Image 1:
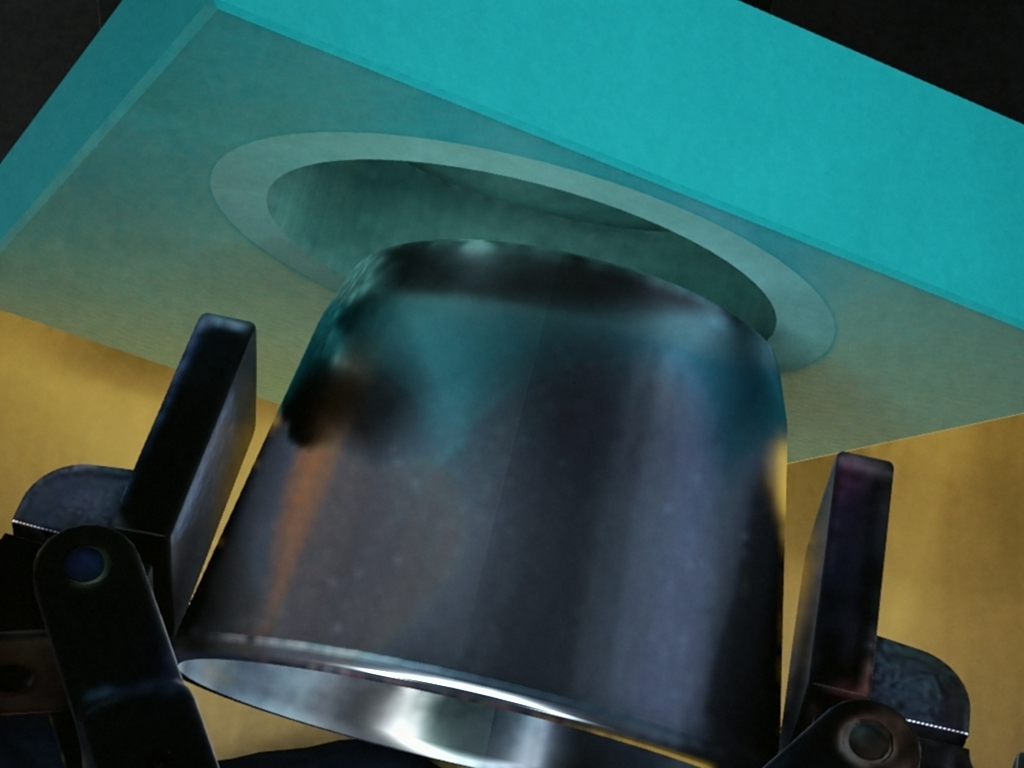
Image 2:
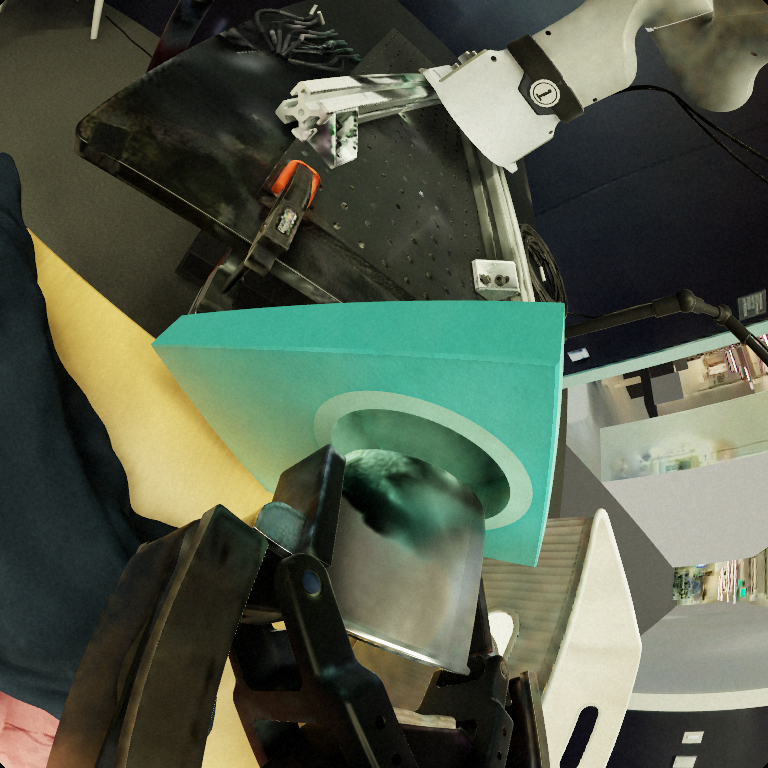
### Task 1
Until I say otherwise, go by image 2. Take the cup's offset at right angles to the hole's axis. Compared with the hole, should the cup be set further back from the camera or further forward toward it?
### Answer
Further forward
